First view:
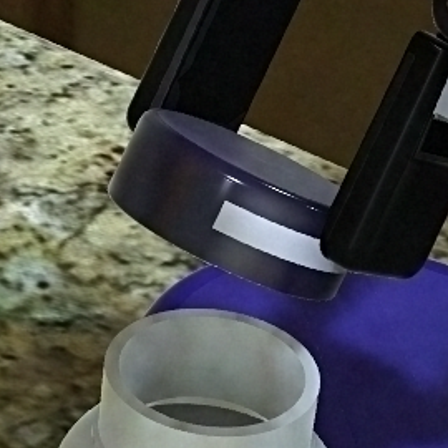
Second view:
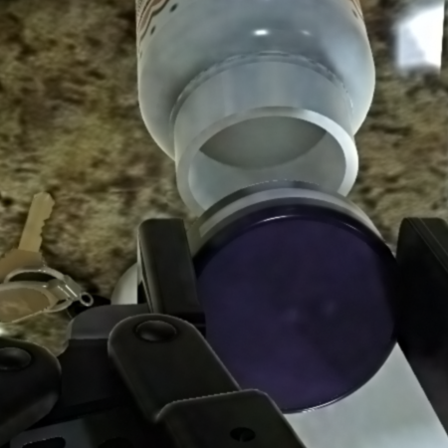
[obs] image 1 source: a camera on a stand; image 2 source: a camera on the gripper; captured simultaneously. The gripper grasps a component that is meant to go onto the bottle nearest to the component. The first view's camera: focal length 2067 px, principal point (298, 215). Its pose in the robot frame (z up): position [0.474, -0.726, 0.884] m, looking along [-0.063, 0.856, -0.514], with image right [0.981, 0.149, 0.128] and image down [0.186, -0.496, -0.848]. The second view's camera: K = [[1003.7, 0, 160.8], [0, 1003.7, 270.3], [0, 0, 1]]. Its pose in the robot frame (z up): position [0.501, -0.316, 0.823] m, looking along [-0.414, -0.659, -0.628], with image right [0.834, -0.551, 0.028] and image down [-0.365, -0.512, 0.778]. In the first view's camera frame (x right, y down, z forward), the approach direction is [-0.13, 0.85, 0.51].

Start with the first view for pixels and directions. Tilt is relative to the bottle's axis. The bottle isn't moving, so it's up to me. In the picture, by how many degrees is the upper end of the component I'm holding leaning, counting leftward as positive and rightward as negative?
-18°

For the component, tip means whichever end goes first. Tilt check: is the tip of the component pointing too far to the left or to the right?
left

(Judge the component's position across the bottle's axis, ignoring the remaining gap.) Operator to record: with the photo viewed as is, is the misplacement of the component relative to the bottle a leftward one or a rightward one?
Leftward

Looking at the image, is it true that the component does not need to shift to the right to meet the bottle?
No

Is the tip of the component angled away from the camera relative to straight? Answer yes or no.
no

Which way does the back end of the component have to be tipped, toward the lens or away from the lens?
Toward the lens

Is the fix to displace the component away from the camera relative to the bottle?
Yes

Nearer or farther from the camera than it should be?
nearer
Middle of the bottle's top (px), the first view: (212, 369)
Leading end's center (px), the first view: (220, 243)
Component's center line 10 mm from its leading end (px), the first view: (247, 187)
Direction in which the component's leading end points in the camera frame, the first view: [-0.43, 0.89, 0.15]
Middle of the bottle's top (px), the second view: (267, 174)
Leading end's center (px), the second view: (278, 282)
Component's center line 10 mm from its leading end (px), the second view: (287, 306)
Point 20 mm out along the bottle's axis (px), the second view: (277, 252)
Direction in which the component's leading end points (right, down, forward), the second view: [-0.04, -0.40, 0.92]
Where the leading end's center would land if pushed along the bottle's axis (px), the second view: (265, 181)
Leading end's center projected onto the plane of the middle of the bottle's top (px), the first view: (203, 373)
